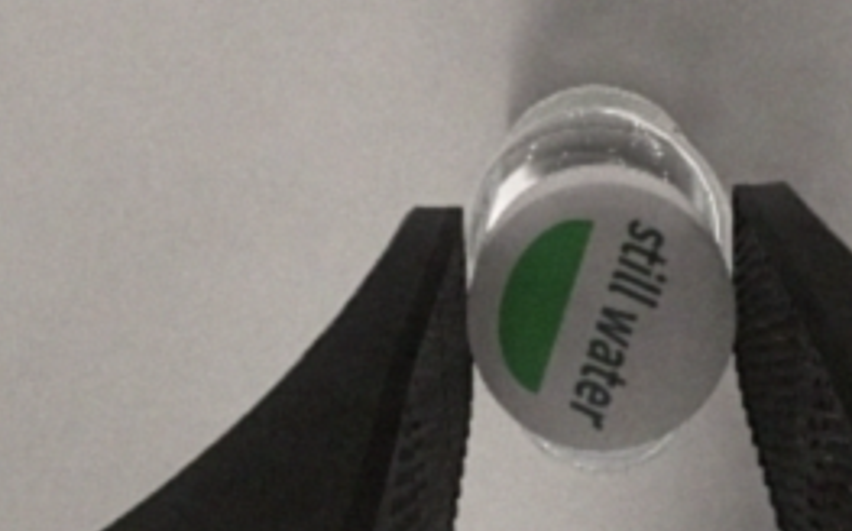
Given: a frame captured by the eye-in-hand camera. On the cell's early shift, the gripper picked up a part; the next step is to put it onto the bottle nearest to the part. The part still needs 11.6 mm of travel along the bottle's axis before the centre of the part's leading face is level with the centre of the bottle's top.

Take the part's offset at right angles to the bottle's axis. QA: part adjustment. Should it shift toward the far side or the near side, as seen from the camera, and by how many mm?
Far side, 15.4 mm
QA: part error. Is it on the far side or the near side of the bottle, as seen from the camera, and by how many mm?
Near side, 15.4 mm
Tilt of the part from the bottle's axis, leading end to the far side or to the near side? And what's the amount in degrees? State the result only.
near side, 1 degree
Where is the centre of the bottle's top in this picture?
(603, 381)
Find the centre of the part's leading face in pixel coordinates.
(600, 289)
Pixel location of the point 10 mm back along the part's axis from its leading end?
(601, 314)
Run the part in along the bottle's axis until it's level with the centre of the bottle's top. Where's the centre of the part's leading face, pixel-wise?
(599, 267)
